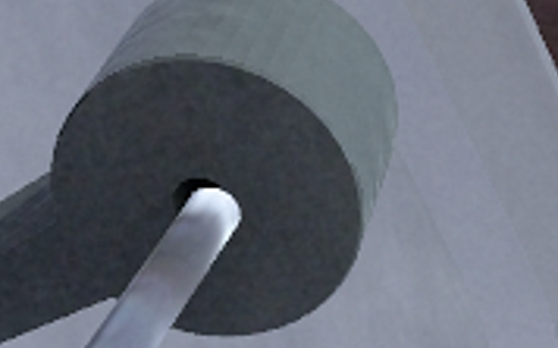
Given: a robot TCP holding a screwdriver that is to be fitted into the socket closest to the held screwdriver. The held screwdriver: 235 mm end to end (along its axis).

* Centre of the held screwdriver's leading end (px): x=216, y=207
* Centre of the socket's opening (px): x=201, y=204
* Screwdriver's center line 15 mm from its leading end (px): x=162, y=282
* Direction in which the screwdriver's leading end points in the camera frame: [0.45, -0.50, 0.74]
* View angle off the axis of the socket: 32°
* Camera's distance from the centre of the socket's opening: 19.4 cm
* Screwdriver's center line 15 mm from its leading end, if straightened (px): x=178, y=284
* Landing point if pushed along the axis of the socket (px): x=249, y=142
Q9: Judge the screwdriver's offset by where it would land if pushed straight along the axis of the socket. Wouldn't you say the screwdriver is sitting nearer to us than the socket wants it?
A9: Yes
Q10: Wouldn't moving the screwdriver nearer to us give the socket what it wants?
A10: No
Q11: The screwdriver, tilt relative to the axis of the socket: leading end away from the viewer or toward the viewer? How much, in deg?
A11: Toward, 3°
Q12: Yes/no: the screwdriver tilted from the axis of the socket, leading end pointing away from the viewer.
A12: No
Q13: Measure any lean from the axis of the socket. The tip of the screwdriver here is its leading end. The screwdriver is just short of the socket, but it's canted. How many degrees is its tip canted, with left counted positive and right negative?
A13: -5°
